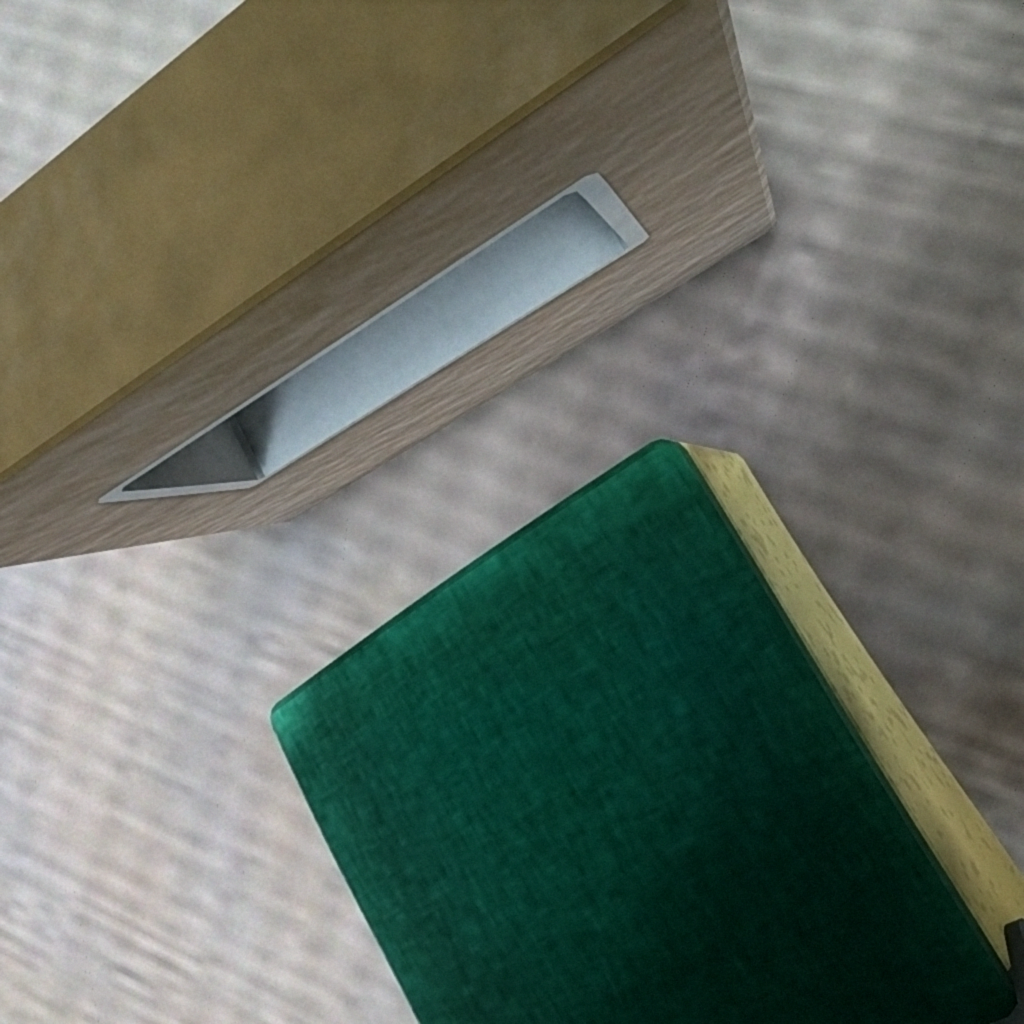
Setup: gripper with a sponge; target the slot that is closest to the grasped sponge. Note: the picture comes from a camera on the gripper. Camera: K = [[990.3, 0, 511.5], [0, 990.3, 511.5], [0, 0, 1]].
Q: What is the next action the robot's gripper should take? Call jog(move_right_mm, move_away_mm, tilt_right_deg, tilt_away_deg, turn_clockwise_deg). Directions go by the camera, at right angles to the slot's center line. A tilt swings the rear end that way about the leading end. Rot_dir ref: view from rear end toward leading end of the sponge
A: jog(-0.1, 1.6, -1, 11, 7)
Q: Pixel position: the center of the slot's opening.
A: (385, 363)
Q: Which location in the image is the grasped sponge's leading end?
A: (497, 576)
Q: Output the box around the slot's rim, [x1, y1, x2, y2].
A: [115, 188, 632, 492]
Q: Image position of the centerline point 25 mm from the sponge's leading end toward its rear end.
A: (591, 748)
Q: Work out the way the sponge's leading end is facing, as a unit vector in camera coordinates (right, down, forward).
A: [-0.47, -0.84, 0.26]
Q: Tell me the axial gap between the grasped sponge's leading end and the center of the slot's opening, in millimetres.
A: 33
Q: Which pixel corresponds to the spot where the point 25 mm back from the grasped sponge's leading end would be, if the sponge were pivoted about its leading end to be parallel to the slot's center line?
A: (586, 747)
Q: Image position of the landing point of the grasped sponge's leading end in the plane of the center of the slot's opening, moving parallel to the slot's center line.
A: (384, 360)
